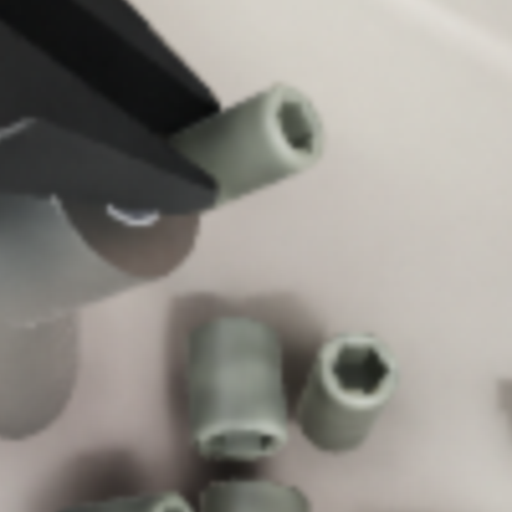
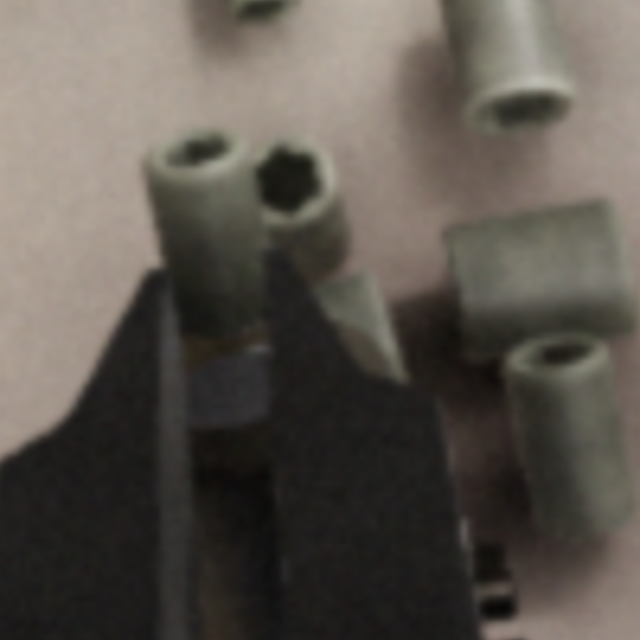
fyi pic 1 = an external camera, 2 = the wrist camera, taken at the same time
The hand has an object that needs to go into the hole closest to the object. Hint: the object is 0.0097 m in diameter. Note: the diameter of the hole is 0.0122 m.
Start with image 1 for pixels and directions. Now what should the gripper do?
Swing the object's rear end 2.2° away from the viewer, pivoting on its leading end. Move the object 3.4 mm toward the top of the picture and 4.3 mm toward the viewer. Then push it straight in.
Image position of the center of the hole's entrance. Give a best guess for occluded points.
(126, 170)
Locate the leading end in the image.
(187, 175)
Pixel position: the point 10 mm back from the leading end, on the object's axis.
(252, 145)
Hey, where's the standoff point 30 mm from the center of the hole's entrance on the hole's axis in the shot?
(340, 71)
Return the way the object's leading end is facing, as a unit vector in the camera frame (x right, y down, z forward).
[-0.64, 0.29, 0.71]
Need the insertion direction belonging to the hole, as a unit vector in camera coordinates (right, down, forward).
[-0.67, 0.28, 0.68]
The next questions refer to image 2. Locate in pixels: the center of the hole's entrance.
(242, 387)
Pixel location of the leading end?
(227, 313)
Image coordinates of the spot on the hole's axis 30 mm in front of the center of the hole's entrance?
(174, 76)
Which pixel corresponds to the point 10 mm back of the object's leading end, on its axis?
(207, 215)
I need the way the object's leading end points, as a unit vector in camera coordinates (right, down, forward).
[0.18, 0.93, 0.31]
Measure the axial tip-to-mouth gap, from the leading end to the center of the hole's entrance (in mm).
4.6 mm
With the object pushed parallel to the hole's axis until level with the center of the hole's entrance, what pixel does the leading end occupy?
(237, 358)
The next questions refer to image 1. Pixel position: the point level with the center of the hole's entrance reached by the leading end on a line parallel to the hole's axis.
(158, 188)
